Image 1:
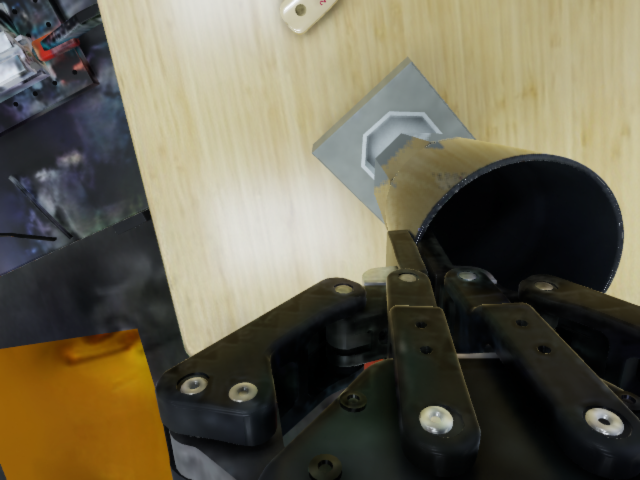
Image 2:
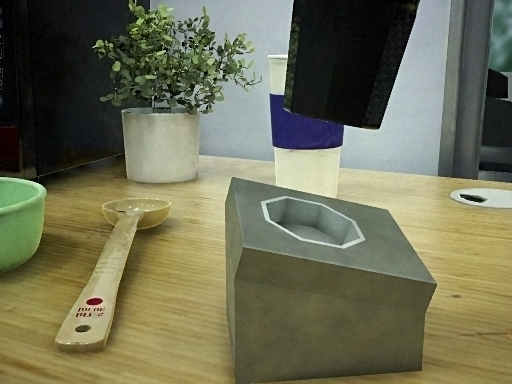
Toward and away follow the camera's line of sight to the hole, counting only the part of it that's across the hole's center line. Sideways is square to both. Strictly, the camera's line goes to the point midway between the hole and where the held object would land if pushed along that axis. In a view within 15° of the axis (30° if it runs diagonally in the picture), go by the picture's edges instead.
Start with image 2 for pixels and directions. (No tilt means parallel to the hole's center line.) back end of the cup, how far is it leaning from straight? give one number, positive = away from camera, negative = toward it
+10°
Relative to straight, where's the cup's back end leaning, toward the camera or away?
It's leaning away from the camera.
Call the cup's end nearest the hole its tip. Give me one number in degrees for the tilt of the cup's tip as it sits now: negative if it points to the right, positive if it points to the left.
-5°
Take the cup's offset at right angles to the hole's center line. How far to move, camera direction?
3 mm toward the camera.
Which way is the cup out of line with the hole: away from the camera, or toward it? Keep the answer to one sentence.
It is out of line away from the camera.
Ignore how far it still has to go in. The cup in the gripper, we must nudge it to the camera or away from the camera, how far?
To the camera, 3 mm.
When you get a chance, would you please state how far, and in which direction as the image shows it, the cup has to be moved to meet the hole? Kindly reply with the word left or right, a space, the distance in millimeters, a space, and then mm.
right 8 mm
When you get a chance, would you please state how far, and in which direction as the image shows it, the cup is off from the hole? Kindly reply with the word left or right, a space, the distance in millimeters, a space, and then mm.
left 8 mm
